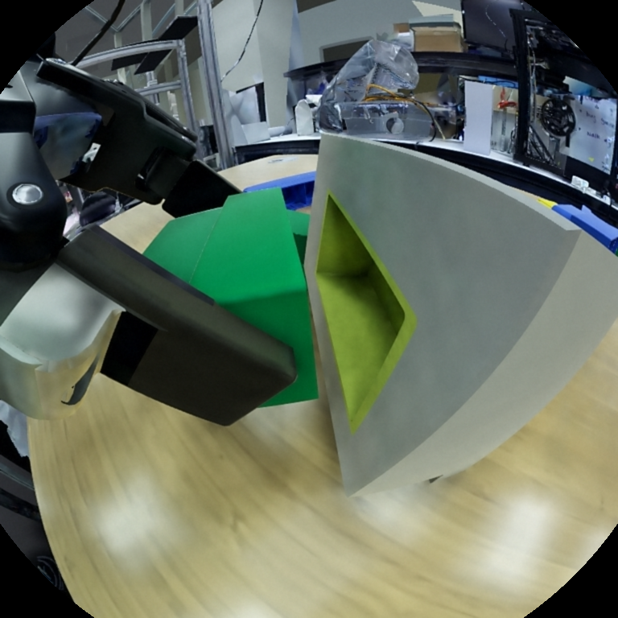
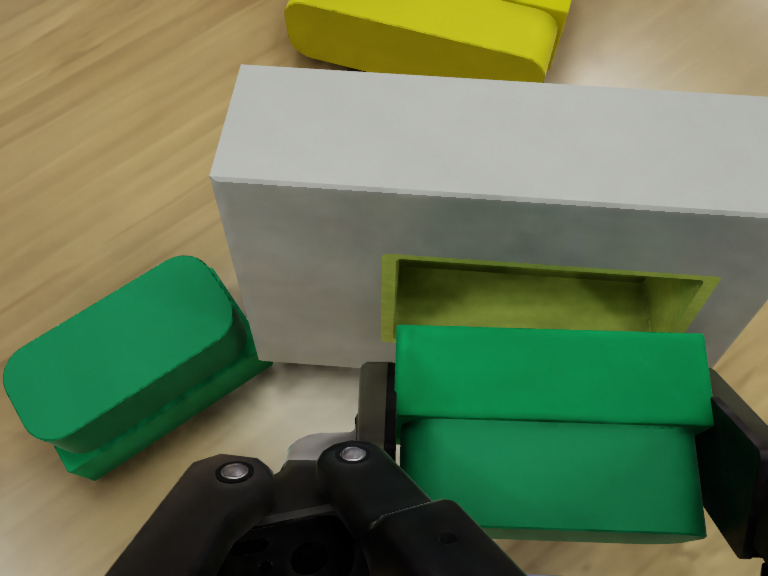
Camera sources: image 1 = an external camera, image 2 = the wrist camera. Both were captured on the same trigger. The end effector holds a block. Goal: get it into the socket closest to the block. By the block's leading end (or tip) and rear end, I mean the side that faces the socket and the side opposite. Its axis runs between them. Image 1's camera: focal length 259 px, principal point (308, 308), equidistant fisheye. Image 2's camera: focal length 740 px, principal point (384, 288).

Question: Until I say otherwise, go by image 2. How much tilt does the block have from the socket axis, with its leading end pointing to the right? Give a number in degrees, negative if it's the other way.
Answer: 0
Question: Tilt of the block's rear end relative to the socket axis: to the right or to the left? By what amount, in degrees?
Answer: 0°
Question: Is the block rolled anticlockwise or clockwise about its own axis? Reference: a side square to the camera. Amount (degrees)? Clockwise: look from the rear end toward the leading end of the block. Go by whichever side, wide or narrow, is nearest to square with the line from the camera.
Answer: clockwise, 11°
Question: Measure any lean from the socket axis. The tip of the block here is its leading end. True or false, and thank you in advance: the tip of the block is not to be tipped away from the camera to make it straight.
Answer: False
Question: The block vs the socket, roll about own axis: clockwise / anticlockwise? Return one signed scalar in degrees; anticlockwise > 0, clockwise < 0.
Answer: 1
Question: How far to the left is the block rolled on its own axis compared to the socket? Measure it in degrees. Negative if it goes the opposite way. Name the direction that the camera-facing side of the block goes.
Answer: 1
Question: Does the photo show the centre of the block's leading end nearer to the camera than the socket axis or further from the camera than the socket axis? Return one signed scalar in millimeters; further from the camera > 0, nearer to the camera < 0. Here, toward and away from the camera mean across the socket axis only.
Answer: -5
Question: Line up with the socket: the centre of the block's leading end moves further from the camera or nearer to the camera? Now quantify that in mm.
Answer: further, 5 mm
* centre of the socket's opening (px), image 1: (339, 284)
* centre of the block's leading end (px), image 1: (294, 267)
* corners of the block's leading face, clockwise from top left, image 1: (280, 186), (306, 285), (319, 400), (290, 261)
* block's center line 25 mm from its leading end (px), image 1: (206, 283)
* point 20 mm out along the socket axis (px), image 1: (268, 282)
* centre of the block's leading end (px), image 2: (536, 351)
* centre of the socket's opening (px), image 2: (534, 312)
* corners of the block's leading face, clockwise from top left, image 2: (396, 323), (705, 333), (655, 375), (395, 367)
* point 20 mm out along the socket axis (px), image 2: (538, 388)
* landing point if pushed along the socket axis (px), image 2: (534, 302)
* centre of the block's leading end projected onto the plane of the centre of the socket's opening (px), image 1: (341, 269)
